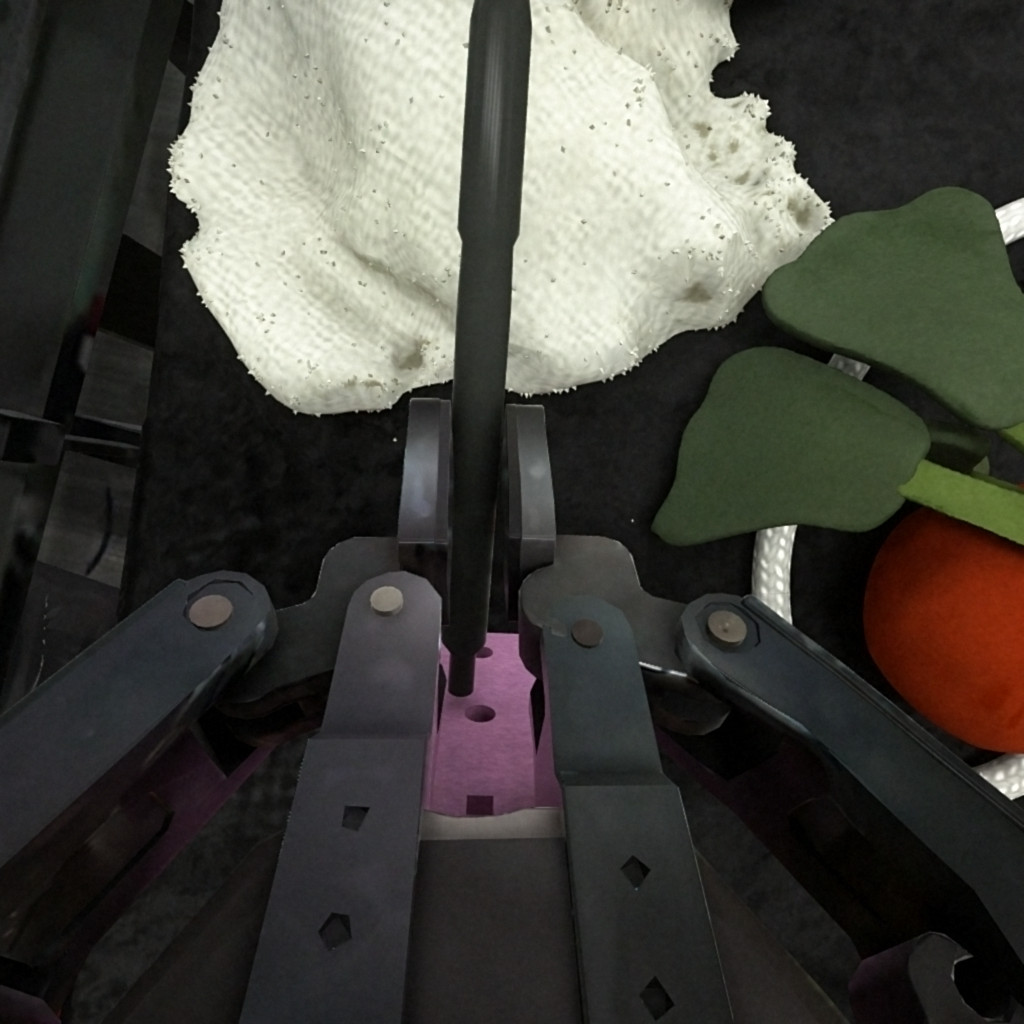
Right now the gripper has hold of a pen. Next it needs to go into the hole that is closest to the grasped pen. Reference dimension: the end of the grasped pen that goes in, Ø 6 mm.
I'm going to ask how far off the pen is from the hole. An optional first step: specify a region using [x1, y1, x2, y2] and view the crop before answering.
[350, 550, 580, 780]
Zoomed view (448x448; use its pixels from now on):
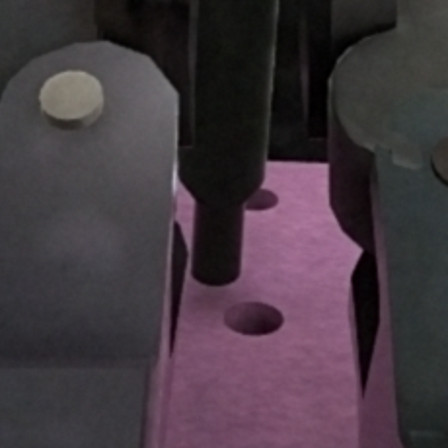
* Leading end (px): (215, 270)
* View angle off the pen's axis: 54 deg
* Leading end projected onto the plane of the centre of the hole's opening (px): (213, 301)
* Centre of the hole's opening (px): (253, 318)
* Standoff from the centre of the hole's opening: 0.41 cm
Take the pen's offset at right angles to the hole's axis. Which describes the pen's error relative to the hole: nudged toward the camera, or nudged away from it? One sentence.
It's nudged away from the camera.
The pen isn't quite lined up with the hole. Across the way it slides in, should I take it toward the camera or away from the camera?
toward
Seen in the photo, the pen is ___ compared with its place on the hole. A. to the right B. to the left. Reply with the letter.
B
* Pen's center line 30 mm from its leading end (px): (229, 39)
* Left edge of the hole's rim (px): (223, 317)
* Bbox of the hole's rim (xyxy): [223, 301, 283, 336]
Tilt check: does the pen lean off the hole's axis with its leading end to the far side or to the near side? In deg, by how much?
Far side, 5 deg
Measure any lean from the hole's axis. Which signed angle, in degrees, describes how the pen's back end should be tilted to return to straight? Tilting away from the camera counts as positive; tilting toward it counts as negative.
+5°
